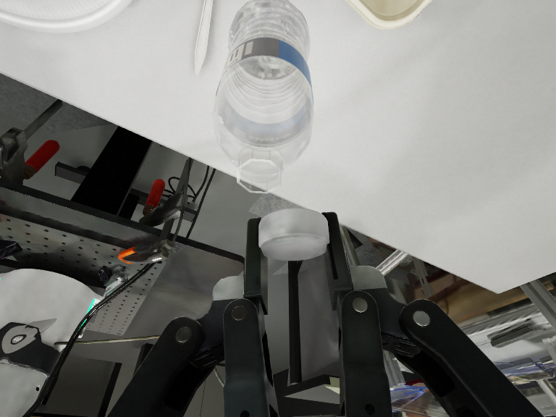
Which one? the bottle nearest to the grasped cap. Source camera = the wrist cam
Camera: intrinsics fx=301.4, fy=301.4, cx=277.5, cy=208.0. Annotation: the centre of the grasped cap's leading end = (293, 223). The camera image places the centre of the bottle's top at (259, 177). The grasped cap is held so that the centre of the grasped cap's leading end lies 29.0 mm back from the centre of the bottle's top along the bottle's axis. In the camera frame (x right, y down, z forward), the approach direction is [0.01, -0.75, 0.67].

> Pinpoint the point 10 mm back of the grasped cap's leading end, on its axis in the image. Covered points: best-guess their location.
(294, 245)

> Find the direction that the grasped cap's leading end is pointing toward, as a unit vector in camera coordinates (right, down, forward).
[-0.03, -0.87, 0.49]

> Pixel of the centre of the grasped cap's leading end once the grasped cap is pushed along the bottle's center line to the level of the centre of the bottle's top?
(291, 178)

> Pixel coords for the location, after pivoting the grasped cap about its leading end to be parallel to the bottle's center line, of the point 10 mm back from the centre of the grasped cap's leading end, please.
(293, 242)

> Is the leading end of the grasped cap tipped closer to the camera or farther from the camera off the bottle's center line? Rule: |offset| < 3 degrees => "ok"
closer

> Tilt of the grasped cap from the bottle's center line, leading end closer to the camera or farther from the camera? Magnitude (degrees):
closer, 12 degrees

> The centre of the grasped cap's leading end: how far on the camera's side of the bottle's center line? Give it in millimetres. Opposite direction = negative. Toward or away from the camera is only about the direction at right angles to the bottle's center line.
-0.3

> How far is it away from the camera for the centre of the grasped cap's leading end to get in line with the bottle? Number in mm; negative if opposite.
-0.3
